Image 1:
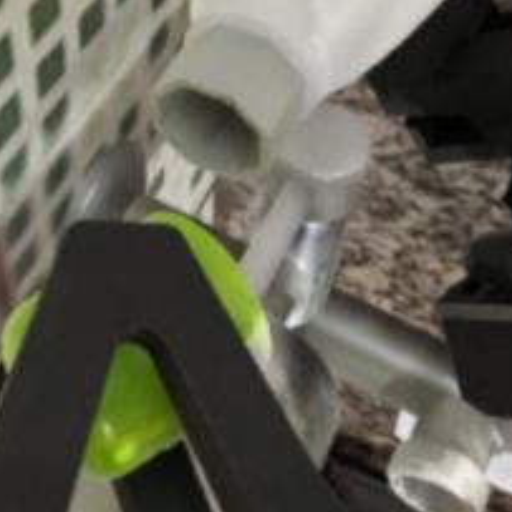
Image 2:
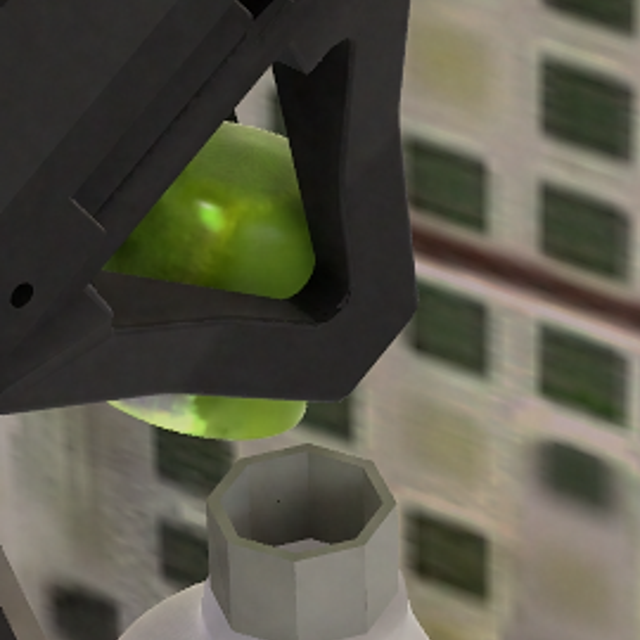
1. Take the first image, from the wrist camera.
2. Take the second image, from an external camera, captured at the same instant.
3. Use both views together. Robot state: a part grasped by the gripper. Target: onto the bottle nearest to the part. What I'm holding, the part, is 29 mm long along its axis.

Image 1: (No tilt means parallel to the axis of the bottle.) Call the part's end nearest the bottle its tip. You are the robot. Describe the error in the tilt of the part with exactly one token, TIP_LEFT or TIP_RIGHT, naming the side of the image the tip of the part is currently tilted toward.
TIP_RIGHT
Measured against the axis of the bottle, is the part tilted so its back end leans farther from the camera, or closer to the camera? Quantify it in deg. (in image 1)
2° closer
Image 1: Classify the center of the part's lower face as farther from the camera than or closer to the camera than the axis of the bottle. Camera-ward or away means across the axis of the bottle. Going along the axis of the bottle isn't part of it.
Farther
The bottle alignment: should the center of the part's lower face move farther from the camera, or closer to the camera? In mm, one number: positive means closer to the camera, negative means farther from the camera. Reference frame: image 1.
5.3
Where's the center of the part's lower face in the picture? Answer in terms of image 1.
x=204, y=292
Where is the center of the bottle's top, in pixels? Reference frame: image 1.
x=207, y=132
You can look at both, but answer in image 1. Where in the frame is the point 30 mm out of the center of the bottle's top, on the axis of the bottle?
x=103, y=289
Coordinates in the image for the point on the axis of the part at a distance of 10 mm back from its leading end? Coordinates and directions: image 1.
x=150, y=330
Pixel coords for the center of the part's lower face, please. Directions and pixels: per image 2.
x=185, y=385
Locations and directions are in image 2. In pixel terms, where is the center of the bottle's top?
x=301, y=500
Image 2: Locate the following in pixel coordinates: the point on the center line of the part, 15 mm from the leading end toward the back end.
x=221, y=262
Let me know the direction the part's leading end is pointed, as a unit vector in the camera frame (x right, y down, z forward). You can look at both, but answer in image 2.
[-0.30, 0.89, 0.35]
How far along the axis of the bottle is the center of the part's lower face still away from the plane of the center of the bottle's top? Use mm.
19.8 mm
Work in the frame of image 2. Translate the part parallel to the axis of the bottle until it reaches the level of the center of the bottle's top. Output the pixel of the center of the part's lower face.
x=191, y=527
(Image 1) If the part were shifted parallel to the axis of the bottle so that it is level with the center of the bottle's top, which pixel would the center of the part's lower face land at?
x=264, y=189
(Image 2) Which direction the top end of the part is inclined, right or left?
It is inclined to the right.
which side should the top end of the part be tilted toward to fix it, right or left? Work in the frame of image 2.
left
